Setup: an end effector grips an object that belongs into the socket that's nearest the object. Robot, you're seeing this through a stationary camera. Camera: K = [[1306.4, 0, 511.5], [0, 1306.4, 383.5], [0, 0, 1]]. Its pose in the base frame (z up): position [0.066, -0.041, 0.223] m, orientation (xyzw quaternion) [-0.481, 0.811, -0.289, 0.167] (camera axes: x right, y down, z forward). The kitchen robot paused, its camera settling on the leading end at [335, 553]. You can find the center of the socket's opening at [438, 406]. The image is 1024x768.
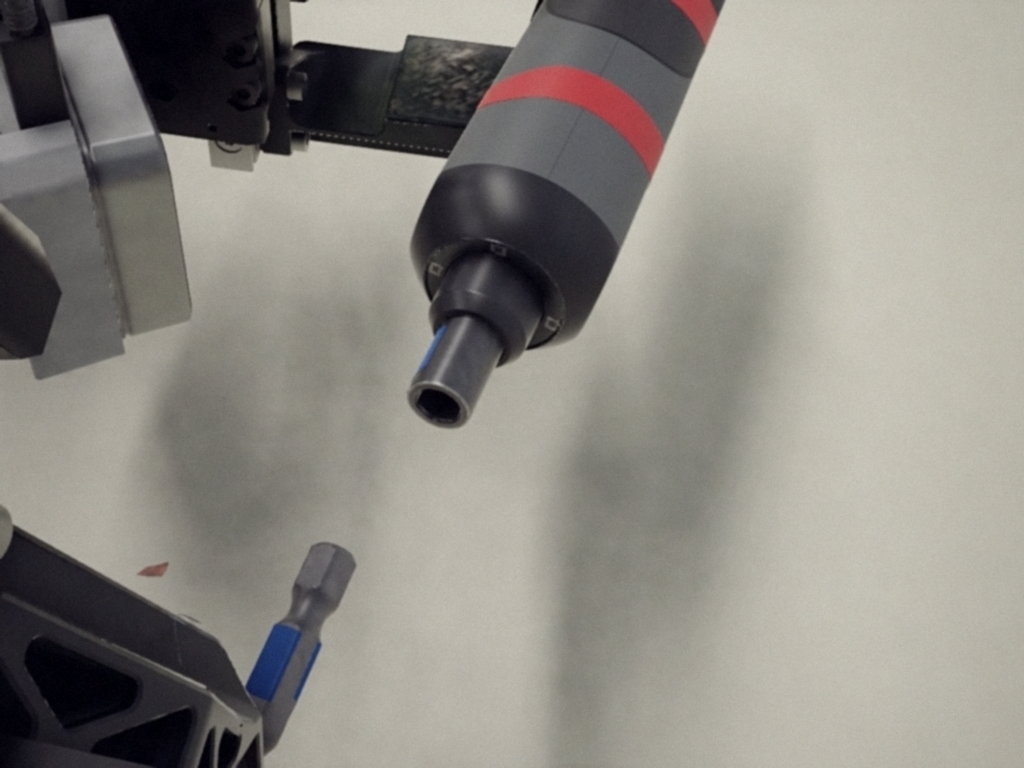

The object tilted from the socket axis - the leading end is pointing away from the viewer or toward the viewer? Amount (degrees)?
3° toward

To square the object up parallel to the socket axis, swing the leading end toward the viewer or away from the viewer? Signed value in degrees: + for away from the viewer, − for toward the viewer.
3

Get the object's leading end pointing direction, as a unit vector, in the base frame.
[0.69, -0.72, 0.03]

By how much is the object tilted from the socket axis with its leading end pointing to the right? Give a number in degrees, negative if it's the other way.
-3

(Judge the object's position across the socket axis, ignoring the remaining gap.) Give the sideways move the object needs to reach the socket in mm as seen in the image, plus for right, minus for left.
+3.4 mm

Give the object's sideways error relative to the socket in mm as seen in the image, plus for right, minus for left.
-3.4 mm

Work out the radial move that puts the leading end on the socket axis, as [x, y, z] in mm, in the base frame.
[-1.3, -0.9, -5.9]

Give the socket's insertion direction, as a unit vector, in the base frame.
[0.67, -0.74, -0.04]

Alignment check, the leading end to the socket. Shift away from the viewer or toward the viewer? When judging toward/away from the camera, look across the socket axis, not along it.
Away

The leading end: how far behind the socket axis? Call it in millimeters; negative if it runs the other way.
-5.1
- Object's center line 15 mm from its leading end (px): [289, 654]
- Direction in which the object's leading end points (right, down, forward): [0.30, -0.76, 0.58]
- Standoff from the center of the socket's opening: 32.5 mm
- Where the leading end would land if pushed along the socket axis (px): [427, 377]
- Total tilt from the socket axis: 4°
